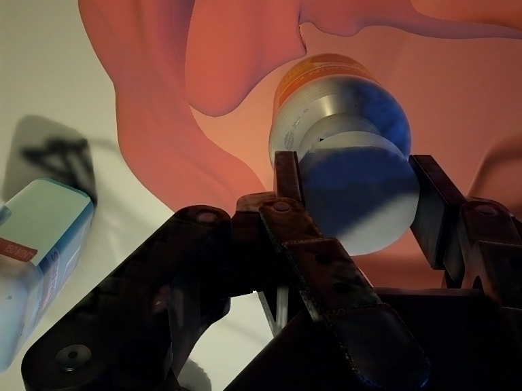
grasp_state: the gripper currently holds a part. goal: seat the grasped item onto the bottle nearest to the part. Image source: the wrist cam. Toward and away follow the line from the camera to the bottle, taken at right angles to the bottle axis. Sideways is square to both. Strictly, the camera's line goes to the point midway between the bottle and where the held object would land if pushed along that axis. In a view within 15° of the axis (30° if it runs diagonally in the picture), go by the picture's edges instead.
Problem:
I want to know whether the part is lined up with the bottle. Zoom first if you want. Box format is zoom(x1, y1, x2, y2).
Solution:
zoom(280, 90, 460, 270)
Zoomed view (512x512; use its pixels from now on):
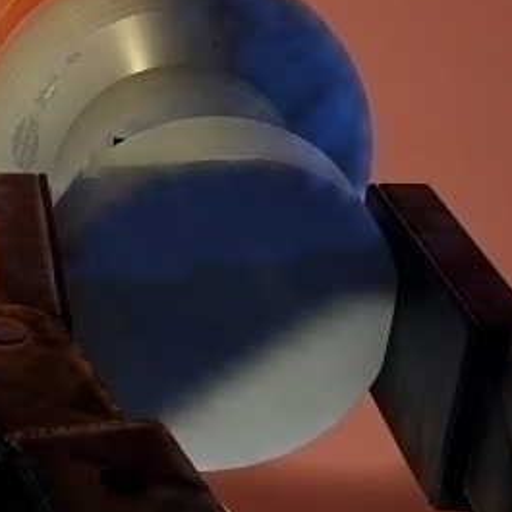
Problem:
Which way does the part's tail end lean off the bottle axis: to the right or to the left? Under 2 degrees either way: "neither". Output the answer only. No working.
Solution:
neither
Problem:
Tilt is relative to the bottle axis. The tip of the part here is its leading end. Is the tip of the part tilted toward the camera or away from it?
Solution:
toward
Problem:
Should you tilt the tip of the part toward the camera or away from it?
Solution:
away
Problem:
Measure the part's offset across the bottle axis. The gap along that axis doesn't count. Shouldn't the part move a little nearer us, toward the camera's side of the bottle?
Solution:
Yes
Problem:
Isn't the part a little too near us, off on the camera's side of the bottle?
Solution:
No
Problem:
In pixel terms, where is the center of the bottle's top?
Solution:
(188, 226)
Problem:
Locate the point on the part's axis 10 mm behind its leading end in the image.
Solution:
(216, 316)
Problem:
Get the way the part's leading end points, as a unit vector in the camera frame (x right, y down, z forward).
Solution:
[-0.01, -0.47, 0.88]
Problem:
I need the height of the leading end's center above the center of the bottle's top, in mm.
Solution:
11
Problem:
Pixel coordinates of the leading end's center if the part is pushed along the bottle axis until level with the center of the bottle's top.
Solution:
(190, 240)
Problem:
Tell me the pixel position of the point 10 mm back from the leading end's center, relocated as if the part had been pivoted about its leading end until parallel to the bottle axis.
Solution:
(213, 310)
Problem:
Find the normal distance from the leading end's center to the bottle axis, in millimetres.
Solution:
2
